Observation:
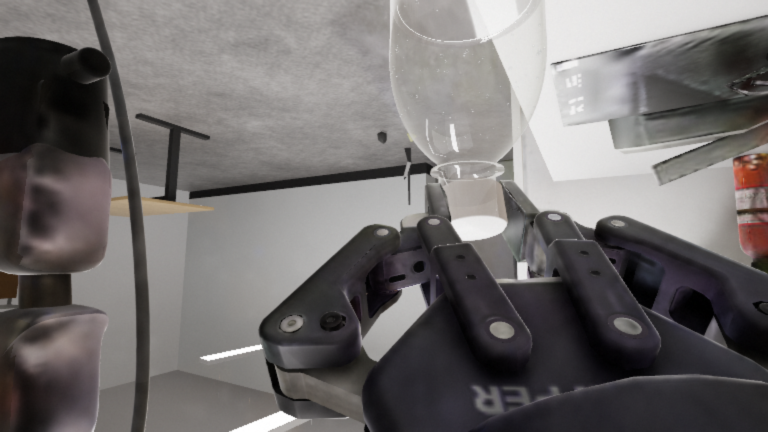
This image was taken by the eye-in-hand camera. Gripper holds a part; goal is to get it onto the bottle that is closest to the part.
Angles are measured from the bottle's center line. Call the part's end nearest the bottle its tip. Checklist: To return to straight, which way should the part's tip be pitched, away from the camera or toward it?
The tip should be pitched 16° toward the camera.
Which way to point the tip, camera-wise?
Toward the camera.
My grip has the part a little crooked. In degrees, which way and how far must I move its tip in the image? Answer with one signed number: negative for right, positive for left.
-5°
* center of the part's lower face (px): (468, 193)
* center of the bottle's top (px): (466, 174)
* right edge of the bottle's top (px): (504, 173)
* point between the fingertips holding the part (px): (467, 200)
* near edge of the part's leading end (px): (467, 177)
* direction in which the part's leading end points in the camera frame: [-0.02, -0.91, 0.40]
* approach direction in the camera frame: [0.01, -0.99, 0.12]
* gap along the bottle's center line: 8.9 mm
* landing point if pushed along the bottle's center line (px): (468, 174)
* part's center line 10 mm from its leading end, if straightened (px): (469, 215)
